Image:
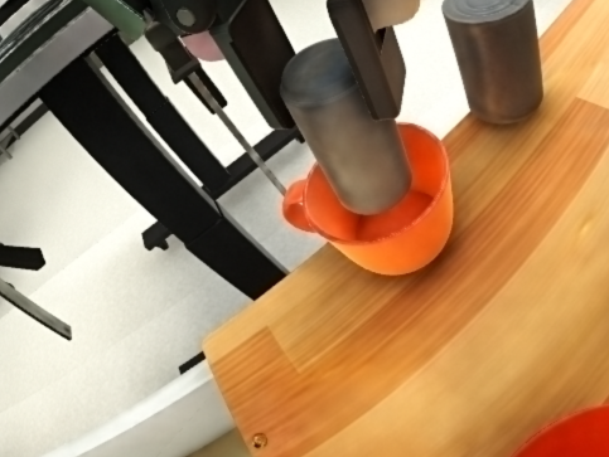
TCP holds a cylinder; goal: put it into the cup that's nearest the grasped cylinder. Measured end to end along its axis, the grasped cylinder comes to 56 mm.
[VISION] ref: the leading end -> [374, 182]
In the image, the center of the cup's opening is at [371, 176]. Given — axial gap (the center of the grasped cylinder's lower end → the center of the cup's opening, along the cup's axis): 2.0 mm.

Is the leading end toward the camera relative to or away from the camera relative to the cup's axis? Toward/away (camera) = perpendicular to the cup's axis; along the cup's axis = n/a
Toward

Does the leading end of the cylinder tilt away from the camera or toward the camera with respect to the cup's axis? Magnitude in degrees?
Away, 4°

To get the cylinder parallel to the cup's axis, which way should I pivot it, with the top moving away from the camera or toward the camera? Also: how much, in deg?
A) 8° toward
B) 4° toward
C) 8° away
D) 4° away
D
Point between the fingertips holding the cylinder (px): [340, 100]
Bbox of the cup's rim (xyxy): [305, 124, 443, 239]
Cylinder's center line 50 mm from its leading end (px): [327, 76]
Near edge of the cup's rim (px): [400, 228]
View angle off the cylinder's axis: 39°
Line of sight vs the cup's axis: 44°
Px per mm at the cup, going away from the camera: 1.9
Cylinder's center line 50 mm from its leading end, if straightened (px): [315, 75]
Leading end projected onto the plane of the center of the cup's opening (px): [376, 185]
